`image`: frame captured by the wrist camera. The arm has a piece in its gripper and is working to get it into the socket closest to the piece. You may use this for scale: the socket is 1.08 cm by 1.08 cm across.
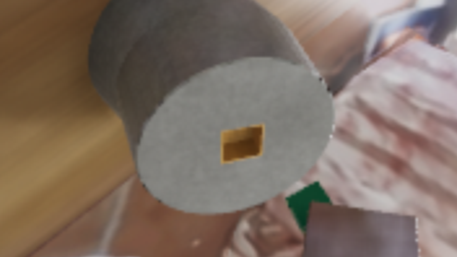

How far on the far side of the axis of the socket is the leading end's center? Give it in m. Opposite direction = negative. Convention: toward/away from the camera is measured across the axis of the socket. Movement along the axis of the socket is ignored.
-0.011
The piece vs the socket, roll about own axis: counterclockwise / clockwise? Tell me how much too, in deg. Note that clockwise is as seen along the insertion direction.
Can't tell exactly from this view: probably between 0.0° and 30.0° counterclockwise. A closer look or another angle would help.
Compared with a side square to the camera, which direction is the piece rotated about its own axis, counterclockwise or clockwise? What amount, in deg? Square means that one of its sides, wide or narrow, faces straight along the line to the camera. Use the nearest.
Hard to tell from this view: probably between 17.0° clockwise and 13.0° counterclockwise. I'd look again from closer, or from another side.
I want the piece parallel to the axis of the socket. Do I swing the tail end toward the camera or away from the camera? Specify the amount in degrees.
Unclear from this view: probably between 18.0° toward and 10.0° away. A closer look or another angle would help.
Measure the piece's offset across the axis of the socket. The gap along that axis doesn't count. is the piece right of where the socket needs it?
yes
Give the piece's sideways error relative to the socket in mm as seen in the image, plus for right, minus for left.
+8 mm
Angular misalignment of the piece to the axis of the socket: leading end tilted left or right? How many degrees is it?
Hard to tell from this view: somewhere between 18.0° left and 11.0° right. A closer look or another angle would help.
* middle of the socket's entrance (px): (242, 144)
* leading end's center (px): (305, 199)
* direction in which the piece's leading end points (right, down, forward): [-0.47, -0.61, 0.64]
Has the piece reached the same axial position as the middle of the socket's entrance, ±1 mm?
no
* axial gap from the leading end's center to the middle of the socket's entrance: 0.033 m
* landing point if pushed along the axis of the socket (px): (255, 105)
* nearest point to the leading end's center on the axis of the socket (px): (287, 239)
